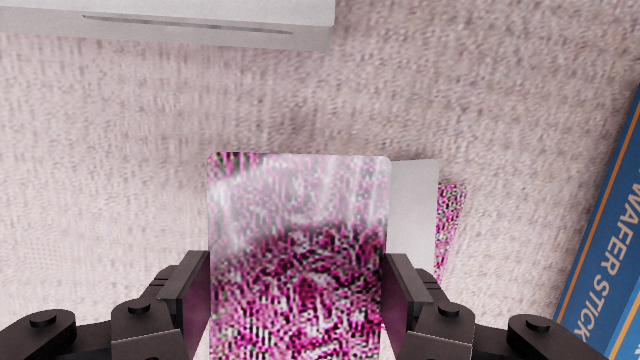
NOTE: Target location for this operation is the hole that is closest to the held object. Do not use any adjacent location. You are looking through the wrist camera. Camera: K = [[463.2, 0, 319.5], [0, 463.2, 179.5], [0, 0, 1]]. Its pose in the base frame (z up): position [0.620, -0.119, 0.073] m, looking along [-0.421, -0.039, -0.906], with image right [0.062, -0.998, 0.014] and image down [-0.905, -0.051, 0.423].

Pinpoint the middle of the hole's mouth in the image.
[190, 25]

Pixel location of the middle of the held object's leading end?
[300, 153]

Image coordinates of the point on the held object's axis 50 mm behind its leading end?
[297, 304]

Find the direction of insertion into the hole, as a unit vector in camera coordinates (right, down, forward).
[0.05, -1.00, 0.02]

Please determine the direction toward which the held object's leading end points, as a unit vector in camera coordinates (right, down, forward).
[0.03, -0.98, -0.20]

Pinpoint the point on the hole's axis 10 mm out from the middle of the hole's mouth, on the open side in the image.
[188, 59]

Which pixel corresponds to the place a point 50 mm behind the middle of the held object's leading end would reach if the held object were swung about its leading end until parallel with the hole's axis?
[291, 317]

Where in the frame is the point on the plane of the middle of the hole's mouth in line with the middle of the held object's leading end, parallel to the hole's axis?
[306, 41]

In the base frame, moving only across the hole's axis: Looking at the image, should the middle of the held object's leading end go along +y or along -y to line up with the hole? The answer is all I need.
+y

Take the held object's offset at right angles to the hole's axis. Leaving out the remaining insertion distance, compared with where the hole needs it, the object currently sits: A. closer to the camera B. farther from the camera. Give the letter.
B

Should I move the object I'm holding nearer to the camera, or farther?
I should move it nearer.

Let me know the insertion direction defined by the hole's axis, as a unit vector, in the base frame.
[0.90, 0.00, -0.44]

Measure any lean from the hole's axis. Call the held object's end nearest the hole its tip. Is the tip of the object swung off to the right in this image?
No.

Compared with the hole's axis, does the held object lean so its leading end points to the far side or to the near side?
near side

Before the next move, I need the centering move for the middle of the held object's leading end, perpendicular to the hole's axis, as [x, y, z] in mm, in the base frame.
[3.4, 33.8, 6.8]

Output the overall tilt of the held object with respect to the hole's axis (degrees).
13°
